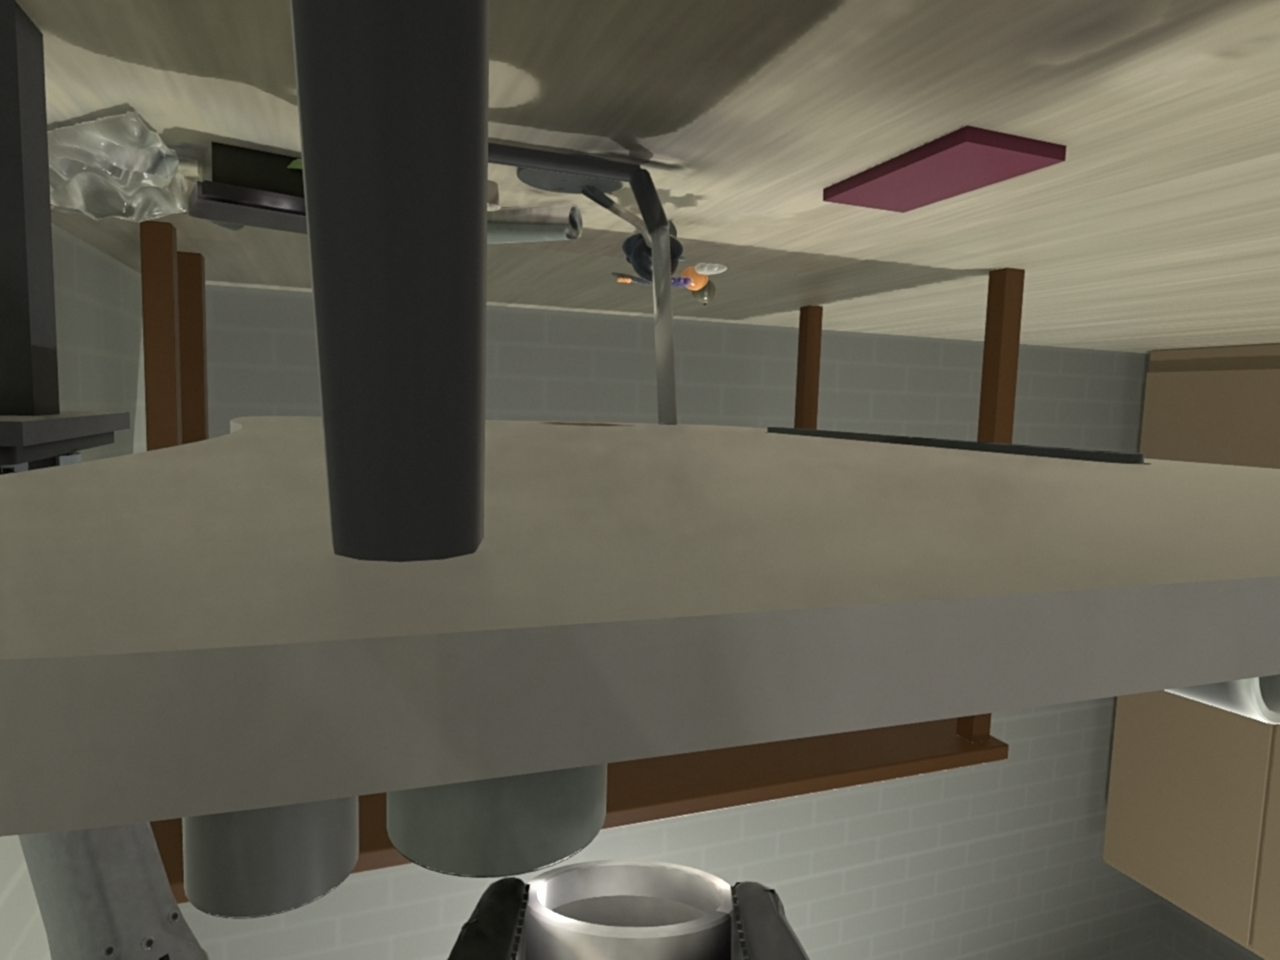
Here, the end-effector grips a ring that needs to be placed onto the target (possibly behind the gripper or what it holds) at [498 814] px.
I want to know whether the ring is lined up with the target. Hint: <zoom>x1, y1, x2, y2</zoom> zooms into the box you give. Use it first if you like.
<zoom>310, 210, 1060, 960</zoom>
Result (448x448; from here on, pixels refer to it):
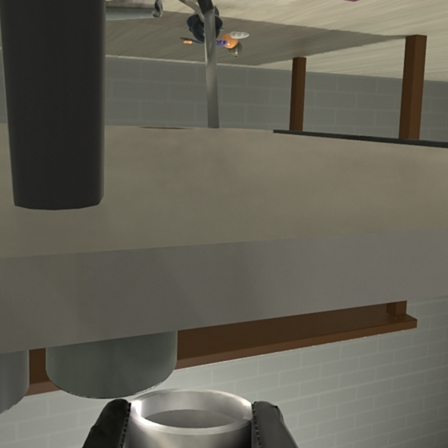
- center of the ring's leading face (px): (191, 407)
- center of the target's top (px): (112, 361)
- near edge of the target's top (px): (105, 400)
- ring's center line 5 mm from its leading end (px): (190, 434)
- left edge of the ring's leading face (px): (125, 407)
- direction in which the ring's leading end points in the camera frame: [0.03, -0.98, 0.18]
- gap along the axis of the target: 7.9 mm
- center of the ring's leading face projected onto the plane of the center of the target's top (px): (192, 369)

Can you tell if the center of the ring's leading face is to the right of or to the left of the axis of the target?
right

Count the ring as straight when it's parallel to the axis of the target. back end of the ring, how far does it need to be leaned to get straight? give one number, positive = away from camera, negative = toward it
+16°

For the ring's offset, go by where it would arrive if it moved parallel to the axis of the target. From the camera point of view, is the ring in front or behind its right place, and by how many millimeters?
In front, 3.6 mm

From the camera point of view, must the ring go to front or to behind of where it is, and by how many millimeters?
To behind, 3.6 mm
